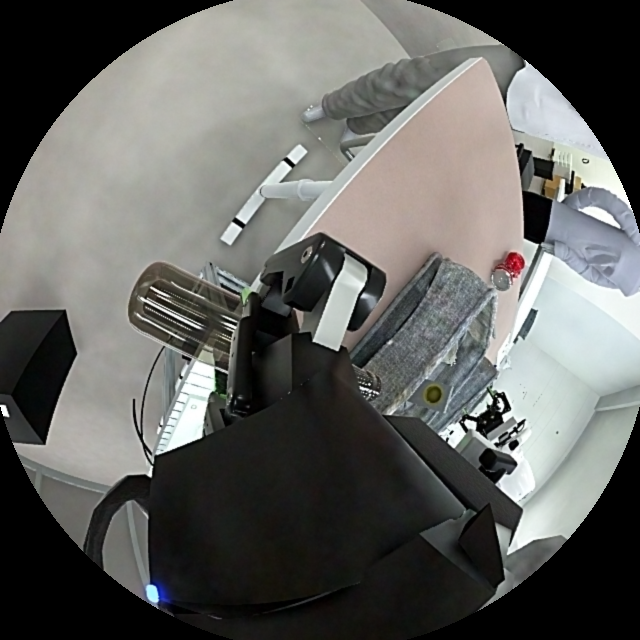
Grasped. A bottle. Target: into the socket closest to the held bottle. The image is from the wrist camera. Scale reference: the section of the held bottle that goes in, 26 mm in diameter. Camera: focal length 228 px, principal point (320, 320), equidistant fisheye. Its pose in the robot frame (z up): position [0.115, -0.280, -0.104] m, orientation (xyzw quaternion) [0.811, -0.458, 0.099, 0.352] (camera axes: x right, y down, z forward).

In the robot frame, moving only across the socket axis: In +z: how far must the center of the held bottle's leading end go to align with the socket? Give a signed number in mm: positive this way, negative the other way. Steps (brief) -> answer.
Move down in the image ≈ -7.2 mm, along [-0.87, 0.00, 0.49]
Move away from the camera ≈ 0.0 mm, along [-0.49, 0.00, -0.87]
z: -7.2 × 0.49 + 0.0 × -0.87 = -3.5 mm
=> -3.5
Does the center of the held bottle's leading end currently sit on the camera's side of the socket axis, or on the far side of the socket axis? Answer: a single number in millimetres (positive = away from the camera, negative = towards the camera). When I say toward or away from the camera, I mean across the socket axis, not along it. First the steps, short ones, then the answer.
Leading end at (373, 388), socket at (433, 394)
Gap along the axis ≈ 199.8 mm
Pushed straight in, it lands at (432, 398)
Its miss has a component of 0.0 px away from the camera
Scale that way ≈ 0.57 px/mm
Offset = 0.0 / 0.57 = 0.0 mm
=> 0.0
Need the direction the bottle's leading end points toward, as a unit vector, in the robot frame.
[0.10, -0.93, 0.36]
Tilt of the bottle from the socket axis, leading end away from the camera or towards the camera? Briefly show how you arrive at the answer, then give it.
Leading end at (373, 388)
50 mm back along its center line: (324, 371)
If it were straight, that would be at (338, 381)
The difference has a component of 18.4 px away from the camera
At about 1.02 px/mm, that's 18.4 / 1.02 = 18.0 mm
Its tail end leans asin(18.0 / 50) = 21° that way, so its leading end points towards the camera
=> towards
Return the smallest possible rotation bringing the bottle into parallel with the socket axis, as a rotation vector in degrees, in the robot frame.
[21, 0, -6]
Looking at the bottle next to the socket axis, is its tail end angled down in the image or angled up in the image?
up
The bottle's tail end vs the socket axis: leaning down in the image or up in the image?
up
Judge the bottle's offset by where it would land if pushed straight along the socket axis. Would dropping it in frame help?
No
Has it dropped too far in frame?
Yes
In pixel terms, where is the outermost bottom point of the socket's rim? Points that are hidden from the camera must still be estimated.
(431, 403)
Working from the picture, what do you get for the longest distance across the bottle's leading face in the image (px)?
29 px
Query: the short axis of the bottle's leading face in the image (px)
18 px
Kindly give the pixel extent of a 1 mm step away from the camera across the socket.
0.6
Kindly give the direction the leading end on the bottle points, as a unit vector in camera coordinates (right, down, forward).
[0.85, 0.40, 0.33]
